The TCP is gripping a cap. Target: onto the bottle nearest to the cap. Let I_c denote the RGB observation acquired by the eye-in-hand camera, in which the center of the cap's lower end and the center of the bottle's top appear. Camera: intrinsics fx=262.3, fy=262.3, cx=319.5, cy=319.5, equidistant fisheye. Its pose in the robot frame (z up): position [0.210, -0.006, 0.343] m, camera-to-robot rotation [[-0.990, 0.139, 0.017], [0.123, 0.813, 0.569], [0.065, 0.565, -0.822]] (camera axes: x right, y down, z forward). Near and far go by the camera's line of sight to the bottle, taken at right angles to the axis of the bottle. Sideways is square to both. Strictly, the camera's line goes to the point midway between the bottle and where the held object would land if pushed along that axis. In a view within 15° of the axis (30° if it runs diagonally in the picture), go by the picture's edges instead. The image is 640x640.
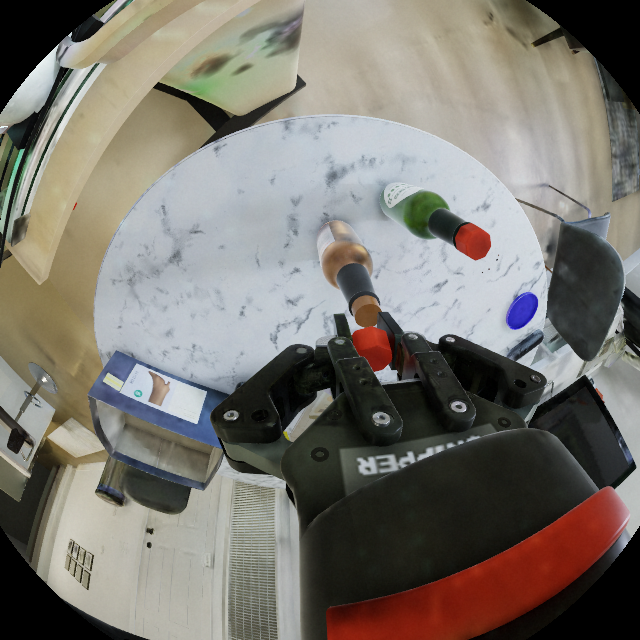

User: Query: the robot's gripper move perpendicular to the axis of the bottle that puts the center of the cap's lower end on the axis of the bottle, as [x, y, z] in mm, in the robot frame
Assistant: [-8.5, 7.6, 0.0]
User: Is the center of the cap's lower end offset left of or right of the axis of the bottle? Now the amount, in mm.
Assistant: left, 6.3 mm
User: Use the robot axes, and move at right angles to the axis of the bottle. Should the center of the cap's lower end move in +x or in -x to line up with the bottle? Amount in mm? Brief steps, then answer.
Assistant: Move right ≈ 6.3 mm, along [-0.97, -0.26, 0.00]
Move away from the camera ≈ 9.6 mm, along [-0.26, 0.97, 0.00]
x: 6.3 × -0.97 + 9.6 × -0.26 = -8.6 mm
Answer: -x, 8.6 mm
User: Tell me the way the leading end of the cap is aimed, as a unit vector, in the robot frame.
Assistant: [-0.02, -0.11, -0.99]
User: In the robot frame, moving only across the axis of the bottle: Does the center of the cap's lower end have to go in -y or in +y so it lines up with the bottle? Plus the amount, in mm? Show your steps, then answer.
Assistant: Move right ≈ 6.3 mm, along [-0.97, -0.26, 0.00]
Move away from the camera ≈ 9.6 mm, along [-0.26, 0.97, 0.00]
y: 6.3 × -0.26 + 9.6 × 0.97 = 7.7 mm
Answer: +y, 7.7 mm
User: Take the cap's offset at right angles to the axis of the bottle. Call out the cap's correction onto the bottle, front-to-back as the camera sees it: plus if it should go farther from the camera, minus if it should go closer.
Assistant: +9.6 mm
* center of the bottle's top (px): (368, 316)
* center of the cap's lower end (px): (367, 341)
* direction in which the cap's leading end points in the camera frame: [-0.06, -0.65, 0.75]
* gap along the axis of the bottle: 35.8 mm
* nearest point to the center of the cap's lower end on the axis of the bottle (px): (381, 349)
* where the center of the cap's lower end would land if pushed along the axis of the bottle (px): (356, 308)
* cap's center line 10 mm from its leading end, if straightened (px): (371, 353)
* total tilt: 6°
